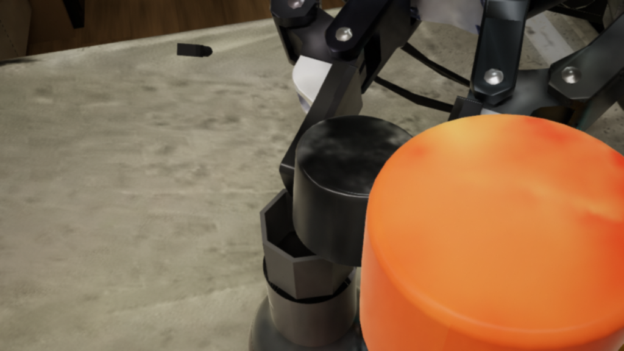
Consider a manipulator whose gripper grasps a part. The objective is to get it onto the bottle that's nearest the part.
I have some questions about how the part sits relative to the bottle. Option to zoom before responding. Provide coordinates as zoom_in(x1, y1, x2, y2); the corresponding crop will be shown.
zoom_in(140, 30, 460, 350)
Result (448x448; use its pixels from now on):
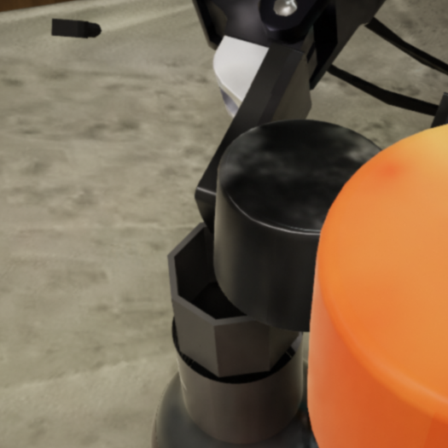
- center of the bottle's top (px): (232, 268)
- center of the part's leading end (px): (298, 266)
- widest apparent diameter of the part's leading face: 170 px
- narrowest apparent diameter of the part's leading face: 124 px
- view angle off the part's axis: 44.5°
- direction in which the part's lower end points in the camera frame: [-0.05, 0.74, 0.67]
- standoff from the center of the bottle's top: 7.8 mm
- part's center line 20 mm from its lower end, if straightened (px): (300, 199)
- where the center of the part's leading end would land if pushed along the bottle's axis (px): (297, 289)

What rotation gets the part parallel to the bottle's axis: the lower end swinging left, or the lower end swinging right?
right

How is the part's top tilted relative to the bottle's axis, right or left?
right

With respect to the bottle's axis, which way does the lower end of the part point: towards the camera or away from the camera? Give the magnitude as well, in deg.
towards, 7.8°

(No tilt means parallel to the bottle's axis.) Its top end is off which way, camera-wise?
Away from the camera.

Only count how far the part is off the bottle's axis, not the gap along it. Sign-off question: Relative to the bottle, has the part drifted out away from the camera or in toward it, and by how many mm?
In toward the camera, 5.6 mm

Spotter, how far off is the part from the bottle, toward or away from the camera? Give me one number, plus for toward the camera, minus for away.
+5.6 mm
